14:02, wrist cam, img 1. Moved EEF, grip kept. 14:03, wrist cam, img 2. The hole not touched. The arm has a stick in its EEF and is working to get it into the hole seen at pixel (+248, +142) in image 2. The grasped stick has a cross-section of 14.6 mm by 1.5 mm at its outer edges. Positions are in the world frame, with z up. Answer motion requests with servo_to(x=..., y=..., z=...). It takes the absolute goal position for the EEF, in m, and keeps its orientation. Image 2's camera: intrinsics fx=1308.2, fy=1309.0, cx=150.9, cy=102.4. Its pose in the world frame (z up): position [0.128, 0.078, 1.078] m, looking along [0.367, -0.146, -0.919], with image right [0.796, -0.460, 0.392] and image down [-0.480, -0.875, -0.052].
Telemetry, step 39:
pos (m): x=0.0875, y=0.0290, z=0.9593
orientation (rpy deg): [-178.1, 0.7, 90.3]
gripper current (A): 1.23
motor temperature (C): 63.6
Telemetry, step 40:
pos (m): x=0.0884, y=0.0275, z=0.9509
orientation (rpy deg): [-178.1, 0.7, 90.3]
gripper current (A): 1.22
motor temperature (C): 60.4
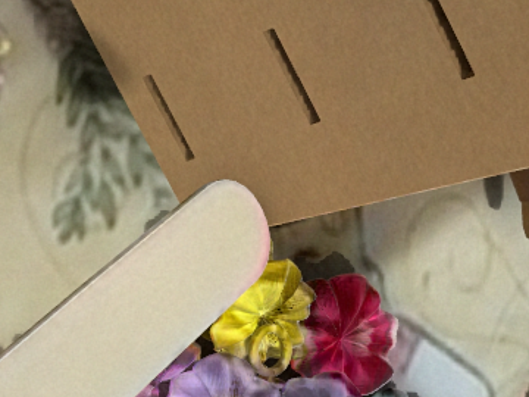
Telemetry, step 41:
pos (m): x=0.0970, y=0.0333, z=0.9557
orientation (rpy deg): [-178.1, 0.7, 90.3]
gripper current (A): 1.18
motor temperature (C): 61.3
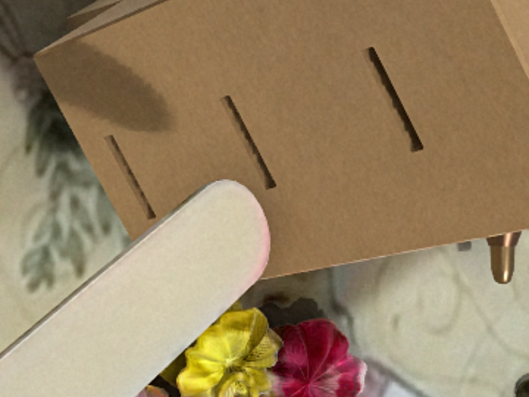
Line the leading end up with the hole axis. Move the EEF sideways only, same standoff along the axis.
servo_to(x=0.0942, y=0.0391, z=0.9487)
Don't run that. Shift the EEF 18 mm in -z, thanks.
servo_to(x=0.0970, y=0.0333, z=0.9377)
